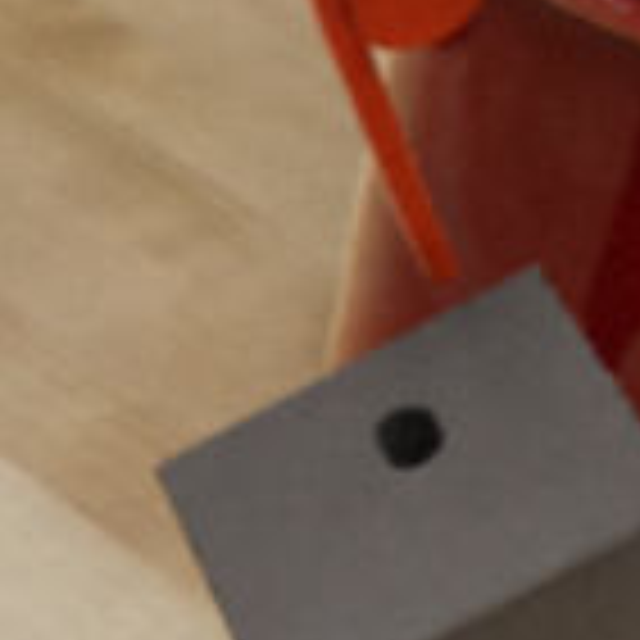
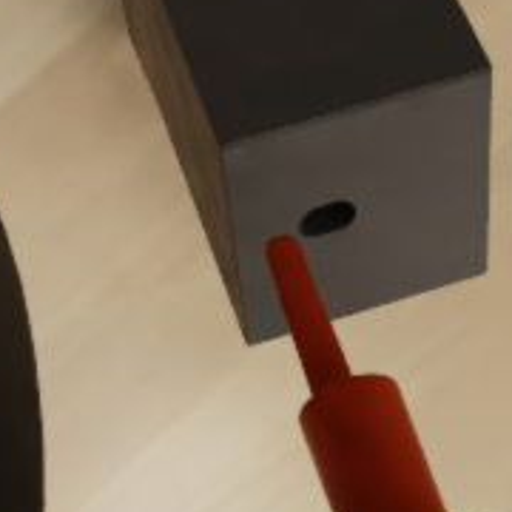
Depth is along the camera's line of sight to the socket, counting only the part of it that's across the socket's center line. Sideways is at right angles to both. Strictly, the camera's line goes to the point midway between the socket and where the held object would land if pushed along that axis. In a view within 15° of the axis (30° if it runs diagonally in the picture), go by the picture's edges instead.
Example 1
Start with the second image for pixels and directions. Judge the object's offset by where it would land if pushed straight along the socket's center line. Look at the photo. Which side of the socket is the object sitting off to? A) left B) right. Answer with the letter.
A
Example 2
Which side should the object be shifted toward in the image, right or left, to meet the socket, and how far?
Right, 5.4 mm
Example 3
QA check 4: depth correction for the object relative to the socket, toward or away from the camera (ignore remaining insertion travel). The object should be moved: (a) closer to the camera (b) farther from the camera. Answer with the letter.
b
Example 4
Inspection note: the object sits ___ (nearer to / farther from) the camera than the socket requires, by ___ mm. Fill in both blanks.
Nearer to, 9.3 mm
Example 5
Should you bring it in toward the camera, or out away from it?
Out away from it
